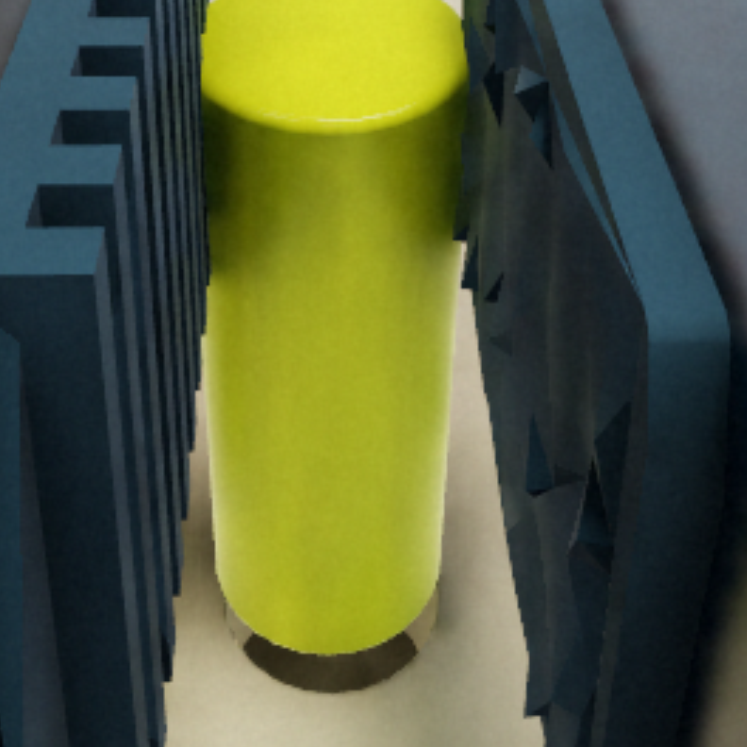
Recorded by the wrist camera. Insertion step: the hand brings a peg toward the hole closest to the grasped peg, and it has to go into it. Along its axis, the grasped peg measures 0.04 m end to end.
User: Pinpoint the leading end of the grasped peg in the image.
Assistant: (328, 559)
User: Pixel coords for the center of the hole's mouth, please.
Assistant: (331, 589)
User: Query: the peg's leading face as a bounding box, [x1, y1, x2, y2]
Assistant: [216, 471, 439, 659]
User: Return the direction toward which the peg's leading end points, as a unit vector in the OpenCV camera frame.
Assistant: [-0.01, 0.82, 0.57]
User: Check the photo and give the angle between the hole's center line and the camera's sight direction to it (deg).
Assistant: 33
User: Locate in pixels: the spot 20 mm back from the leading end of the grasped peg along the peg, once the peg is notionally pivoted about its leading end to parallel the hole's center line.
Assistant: (332, 350)
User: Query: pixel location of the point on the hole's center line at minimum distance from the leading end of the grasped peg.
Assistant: (332, 565)
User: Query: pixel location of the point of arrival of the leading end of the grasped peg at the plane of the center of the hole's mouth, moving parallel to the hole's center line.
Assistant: (327, 583)
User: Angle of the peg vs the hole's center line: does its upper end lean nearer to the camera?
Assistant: No
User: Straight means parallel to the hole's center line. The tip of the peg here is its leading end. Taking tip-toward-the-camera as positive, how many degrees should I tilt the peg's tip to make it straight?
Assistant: -3 degrees
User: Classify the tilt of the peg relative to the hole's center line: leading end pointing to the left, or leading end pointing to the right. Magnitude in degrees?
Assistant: 1° right
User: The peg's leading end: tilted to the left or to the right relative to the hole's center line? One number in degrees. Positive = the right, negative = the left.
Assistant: 1
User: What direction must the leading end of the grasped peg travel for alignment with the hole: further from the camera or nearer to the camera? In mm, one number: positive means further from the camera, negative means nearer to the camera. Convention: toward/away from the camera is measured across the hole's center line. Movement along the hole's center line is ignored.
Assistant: -0.4
